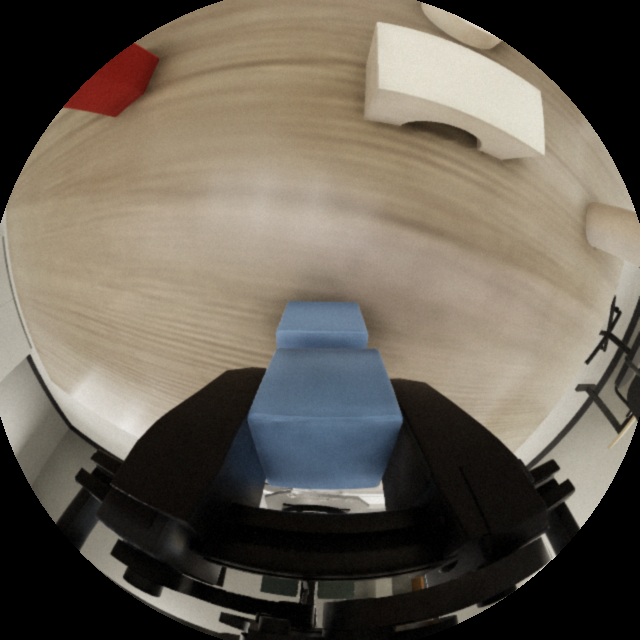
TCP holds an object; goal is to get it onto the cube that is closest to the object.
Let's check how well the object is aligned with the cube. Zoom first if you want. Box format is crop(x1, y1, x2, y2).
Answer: crop(250, 250, 480, 480)
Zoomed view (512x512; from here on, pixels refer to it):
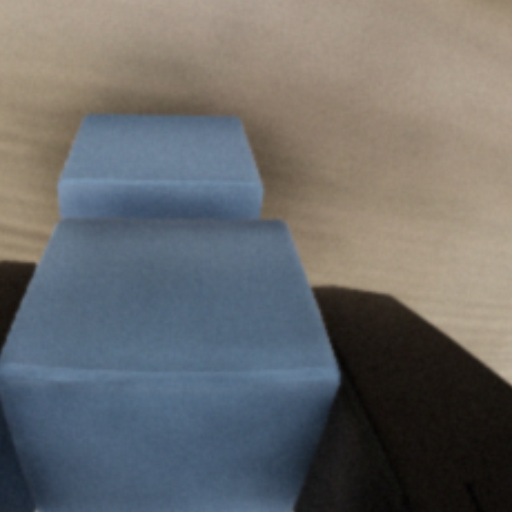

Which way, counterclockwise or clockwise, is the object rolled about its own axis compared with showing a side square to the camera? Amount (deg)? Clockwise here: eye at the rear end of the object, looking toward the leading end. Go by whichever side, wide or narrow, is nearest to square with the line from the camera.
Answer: clockwise, 0.4 deg

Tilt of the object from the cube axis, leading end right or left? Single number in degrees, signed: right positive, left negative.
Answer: -0.5

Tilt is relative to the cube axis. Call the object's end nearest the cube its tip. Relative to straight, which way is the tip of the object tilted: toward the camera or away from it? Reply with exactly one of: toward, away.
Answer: away

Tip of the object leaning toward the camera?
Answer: No
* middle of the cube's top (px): (158,267)
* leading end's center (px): (170,307)
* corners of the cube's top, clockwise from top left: (52,181), (266,187), (244,333), (71,327)
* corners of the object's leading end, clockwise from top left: (55,214), (289,217), (264,376), (74,373)
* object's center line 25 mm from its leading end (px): (168,457)
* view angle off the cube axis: 39.9 deg
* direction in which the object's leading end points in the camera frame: [0.03, -0.38, 0.93]
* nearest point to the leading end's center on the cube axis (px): (155,308)
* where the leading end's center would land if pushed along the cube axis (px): (171,266)
